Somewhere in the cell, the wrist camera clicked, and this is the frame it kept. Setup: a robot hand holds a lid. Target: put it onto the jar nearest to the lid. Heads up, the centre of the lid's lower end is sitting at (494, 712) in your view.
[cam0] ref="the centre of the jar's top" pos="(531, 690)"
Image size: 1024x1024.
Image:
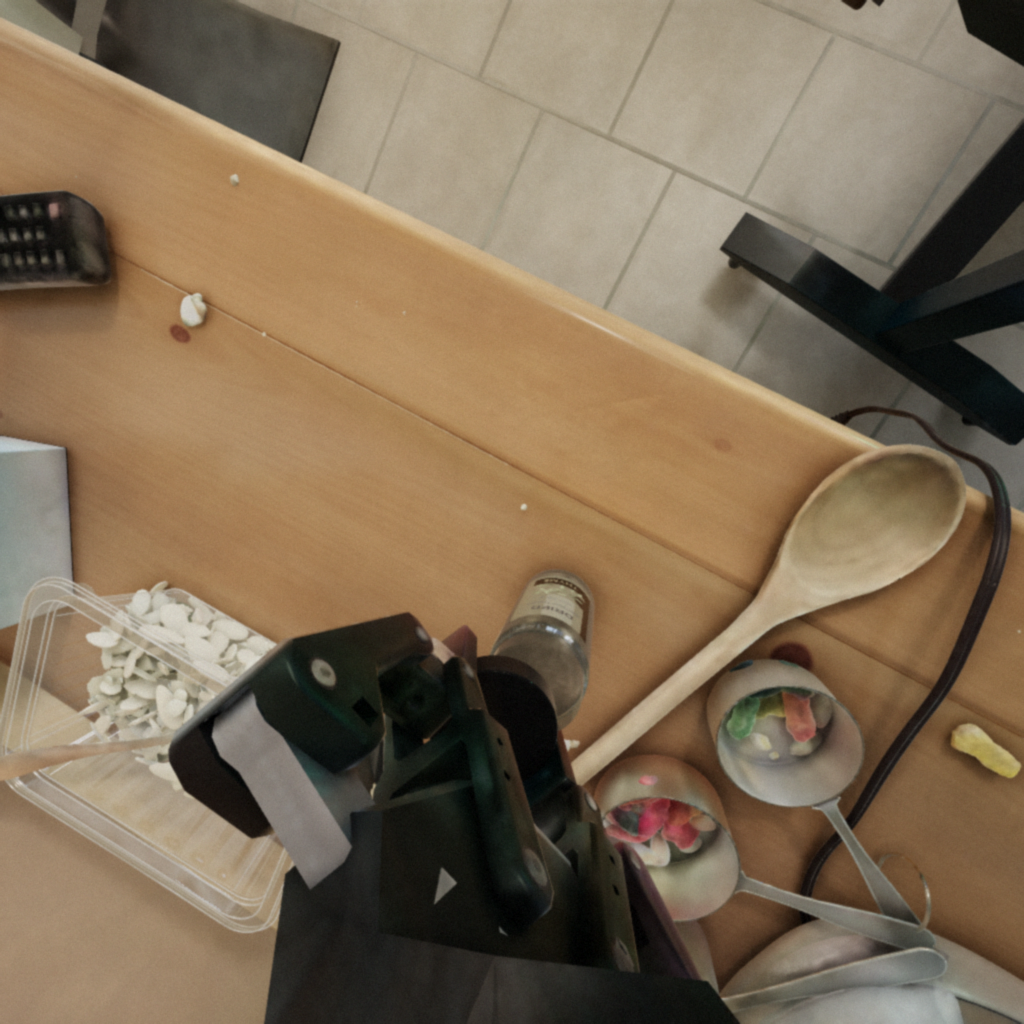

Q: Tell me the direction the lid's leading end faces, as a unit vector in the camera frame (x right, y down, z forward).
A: [0.00, -0.16, 0.99]
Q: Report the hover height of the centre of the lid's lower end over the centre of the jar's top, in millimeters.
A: 5.8 mm
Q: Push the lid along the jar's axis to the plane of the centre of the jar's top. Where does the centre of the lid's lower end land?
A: (498, 702)
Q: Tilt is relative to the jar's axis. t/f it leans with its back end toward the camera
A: true
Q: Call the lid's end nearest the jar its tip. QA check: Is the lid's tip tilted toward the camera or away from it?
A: The tip is tilted 4.3° away from the camera.
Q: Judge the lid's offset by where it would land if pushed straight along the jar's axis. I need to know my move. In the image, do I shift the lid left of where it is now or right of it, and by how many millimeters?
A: Right of it, 10.0 mm
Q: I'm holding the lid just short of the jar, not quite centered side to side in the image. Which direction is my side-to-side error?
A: Leftward.
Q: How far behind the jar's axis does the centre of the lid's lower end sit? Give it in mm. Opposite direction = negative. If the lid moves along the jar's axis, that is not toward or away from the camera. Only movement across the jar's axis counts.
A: 9.9
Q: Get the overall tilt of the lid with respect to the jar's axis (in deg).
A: 11.5 degrees
